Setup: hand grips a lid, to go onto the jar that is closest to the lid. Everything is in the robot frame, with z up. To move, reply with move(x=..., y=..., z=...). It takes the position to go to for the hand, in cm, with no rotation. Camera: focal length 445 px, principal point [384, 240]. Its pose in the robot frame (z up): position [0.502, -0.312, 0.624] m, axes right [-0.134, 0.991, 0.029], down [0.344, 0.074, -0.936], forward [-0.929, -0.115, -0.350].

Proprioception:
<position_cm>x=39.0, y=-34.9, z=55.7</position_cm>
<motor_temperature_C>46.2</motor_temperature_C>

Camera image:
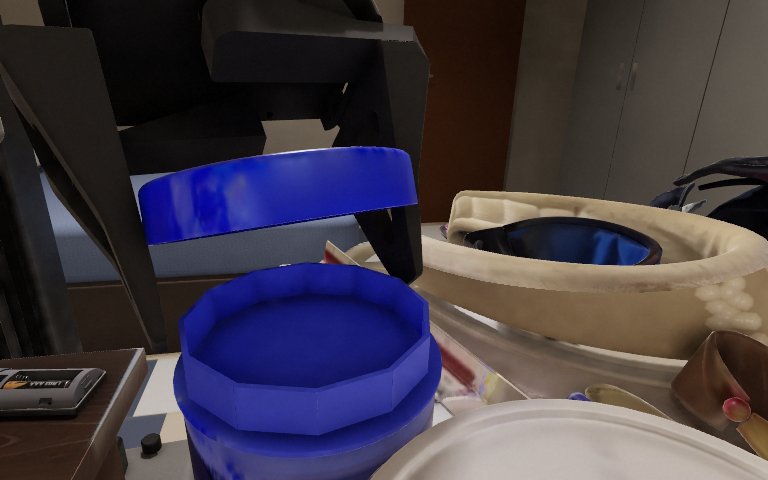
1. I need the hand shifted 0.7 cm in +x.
move(x=39.7, y=-34.9, z=55.7)
